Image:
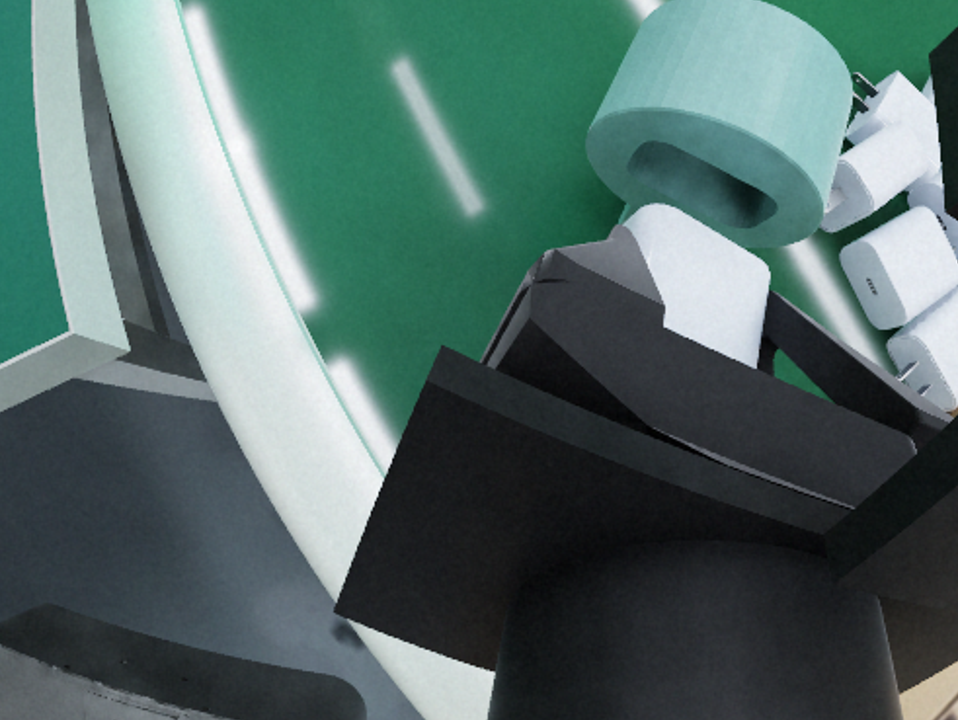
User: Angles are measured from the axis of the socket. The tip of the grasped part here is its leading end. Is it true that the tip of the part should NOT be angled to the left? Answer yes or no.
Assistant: yes
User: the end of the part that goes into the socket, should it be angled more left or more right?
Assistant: right
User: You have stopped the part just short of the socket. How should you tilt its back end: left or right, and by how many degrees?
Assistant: Left, 5°
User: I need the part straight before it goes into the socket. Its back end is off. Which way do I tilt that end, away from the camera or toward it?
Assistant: Away from the camera.
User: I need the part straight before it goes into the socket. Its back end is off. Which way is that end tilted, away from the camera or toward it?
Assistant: Toward the camera.
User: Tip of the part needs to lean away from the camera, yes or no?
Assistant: No
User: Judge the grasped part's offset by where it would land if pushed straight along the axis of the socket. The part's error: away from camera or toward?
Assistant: Toward the camera.
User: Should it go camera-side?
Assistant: No.
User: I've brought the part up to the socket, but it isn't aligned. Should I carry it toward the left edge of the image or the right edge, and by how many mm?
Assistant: The left edge, 4.2 mm
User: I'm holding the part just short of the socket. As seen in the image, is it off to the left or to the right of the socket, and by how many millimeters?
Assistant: To the right, 4.2 mm
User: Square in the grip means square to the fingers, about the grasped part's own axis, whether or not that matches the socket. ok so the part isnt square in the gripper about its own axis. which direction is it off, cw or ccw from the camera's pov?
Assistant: cw
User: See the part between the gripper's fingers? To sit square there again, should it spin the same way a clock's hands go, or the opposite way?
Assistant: It should spin the opposite way to a clock's hands, by 5°.
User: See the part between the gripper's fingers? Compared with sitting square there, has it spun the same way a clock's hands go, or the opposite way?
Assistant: It has spun the same way as a clock's hands, by 5°.
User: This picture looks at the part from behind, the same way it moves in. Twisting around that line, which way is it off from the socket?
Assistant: Clockwise.
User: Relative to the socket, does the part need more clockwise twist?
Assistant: No.
